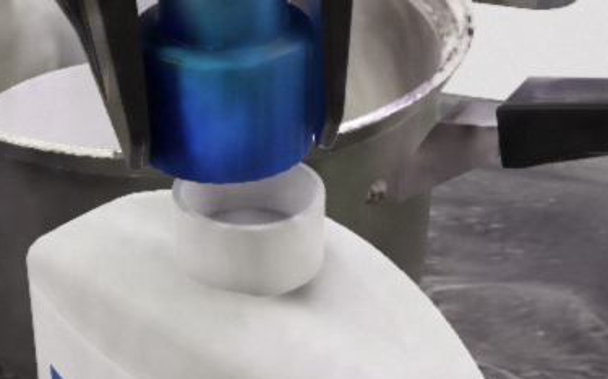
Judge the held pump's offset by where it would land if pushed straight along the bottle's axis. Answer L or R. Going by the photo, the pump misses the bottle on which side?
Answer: L
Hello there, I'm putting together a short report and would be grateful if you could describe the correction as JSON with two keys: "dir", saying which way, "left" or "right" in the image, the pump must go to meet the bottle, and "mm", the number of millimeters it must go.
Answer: {"dir": "right", "mm": 4}
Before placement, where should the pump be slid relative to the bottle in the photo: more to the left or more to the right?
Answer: It should be slid more to the right.
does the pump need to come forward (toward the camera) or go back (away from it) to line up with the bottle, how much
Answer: forward, 3 mm
